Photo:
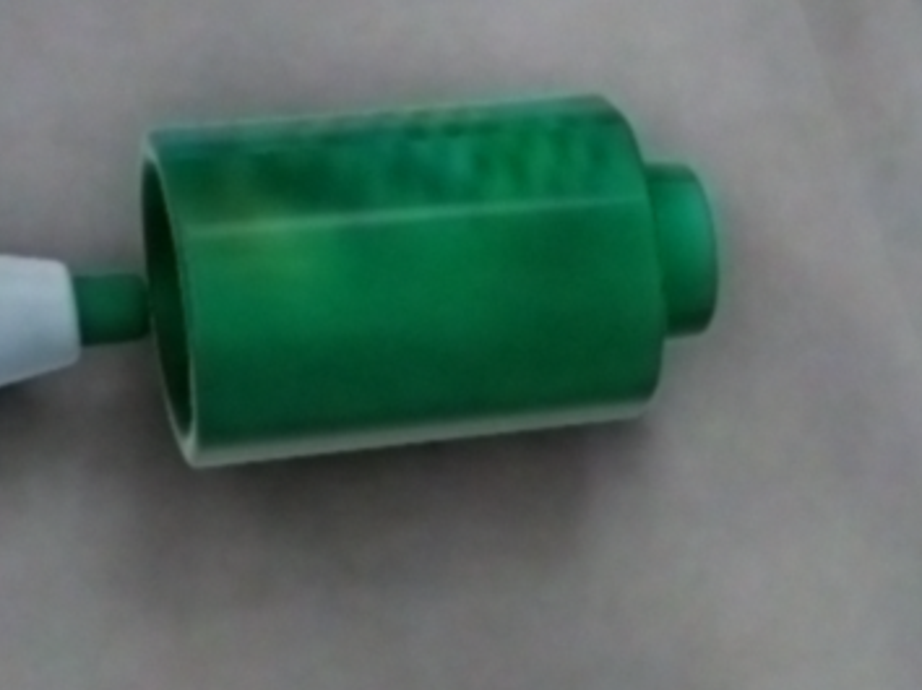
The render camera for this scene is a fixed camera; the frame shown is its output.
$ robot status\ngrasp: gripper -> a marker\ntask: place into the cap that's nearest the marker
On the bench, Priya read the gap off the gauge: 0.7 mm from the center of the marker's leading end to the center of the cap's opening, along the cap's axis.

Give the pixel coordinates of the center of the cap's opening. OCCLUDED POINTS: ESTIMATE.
[165, 299]

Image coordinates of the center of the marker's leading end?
[147, 304]

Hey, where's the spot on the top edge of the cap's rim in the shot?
[146, 159]

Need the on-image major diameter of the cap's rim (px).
279 px

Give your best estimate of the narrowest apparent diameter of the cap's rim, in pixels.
32 px

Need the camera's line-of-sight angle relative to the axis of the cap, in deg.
84.0°

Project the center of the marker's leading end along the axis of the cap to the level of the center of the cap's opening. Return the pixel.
[161, 303]

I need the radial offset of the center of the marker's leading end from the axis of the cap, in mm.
2.1 mm
